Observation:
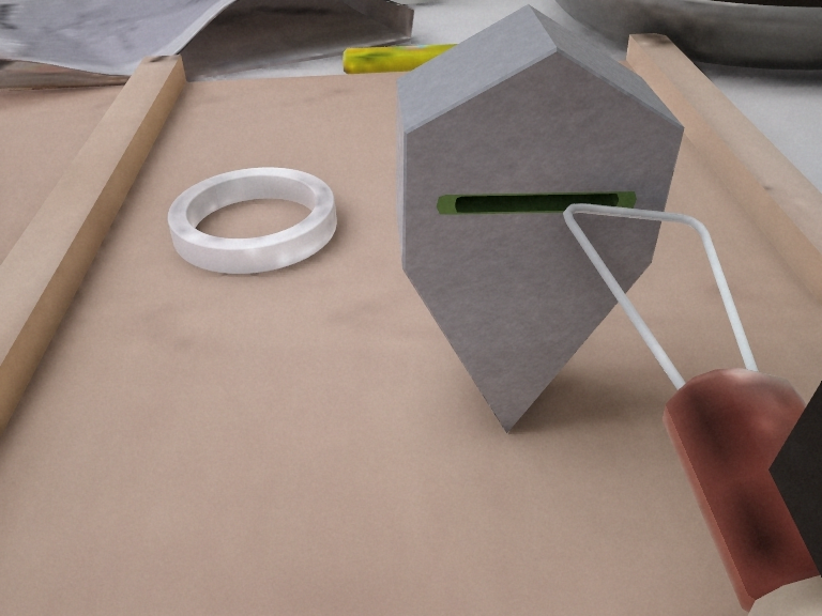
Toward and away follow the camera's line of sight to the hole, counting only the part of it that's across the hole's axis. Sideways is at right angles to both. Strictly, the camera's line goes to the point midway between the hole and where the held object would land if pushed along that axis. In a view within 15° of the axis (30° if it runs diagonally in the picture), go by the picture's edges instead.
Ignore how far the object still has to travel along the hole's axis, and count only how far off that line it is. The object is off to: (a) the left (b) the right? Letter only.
b
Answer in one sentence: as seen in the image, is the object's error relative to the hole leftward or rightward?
Its error is rightward.
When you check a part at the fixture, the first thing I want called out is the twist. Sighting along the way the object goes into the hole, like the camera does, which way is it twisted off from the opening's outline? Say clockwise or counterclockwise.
clockwise
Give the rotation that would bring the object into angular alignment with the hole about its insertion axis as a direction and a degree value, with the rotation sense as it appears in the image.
anticlockwise 11 deg
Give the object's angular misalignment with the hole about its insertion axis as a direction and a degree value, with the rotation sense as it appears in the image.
clockwise 11 deg
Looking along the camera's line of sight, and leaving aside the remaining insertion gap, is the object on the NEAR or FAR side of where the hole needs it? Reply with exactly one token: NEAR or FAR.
FAR
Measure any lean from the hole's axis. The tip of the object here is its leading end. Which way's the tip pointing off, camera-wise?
Toward the camera.
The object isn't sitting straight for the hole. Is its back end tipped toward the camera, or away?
Away
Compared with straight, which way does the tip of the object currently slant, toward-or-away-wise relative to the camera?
Toward the camera
